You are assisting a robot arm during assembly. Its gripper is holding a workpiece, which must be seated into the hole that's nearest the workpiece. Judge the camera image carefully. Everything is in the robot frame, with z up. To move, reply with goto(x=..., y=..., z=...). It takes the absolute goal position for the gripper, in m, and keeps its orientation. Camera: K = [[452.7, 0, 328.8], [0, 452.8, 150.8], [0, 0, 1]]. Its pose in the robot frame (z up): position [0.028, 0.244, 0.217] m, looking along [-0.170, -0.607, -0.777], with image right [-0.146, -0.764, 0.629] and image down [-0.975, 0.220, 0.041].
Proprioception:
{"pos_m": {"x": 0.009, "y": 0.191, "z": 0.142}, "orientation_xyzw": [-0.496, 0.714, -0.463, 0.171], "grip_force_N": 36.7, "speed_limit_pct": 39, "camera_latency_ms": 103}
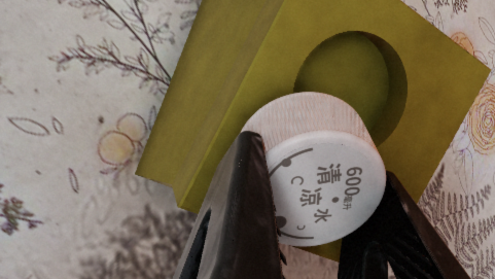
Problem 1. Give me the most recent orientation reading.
[-0.496, 0.714, -0.463, 0.171]
